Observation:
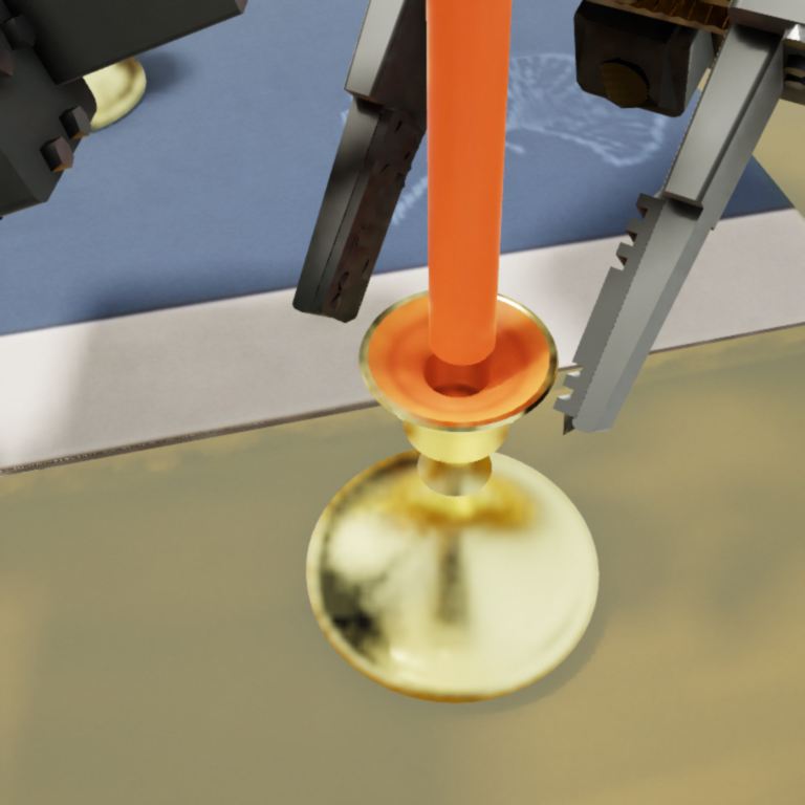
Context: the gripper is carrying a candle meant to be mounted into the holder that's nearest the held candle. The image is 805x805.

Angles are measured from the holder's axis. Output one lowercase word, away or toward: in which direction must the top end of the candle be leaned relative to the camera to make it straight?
toward
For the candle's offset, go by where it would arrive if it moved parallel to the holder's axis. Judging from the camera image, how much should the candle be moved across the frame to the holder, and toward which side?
0.6 mm toward the left
